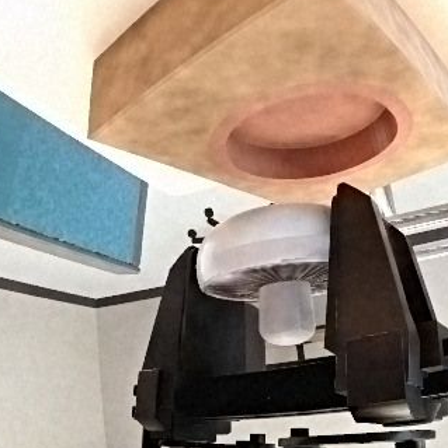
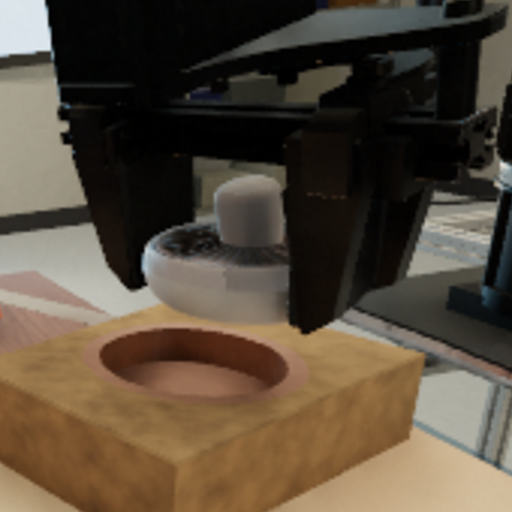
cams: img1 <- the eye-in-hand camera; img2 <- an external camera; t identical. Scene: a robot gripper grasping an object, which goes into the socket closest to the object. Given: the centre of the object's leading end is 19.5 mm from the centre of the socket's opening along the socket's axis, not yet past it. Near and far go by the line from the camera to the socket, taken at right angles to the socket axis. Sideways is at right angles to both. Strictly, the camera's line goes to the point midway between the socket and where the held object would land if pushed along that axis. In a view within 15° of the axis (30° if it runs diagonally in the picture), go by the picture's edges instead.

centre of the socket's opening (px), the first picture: [312, 142]
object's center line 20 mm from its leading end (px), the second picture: [248, 229]
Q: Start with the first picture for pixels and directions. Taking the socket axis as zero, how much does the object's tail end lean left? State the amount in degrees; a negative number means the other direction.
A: 0.5
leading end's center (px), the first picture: [280, 223]
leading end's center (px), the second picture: [241, 305]
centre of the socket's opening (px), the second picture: [190, 358]
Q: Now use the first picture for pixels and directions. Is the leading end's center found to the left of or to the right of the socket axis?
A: left
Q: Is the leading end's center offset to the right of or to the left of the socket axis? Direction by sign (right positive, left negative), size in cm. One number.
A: -1.20
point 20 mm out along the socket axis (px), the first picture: [324, 210]
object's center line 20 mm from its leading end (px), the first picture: [289, 294]
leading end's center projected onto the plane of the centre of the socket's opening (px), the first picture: [272, 160]
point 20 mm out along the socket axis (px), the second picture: [195, 290]
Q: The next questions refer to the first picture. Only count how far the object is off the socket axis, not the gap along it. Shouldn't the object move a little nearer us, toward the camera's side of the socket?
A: Yes
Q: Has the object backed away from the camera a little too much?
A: Yes
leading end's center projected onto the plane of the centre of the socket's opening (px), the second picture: [234, 375]
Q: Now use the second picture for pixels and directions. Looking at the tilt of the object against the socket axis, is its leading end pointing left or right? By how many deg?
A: 0.9 degrees right
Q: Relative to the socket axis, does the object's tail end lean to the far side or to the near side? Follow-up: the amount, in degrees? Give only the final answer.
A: 0.9 degrees to the near side
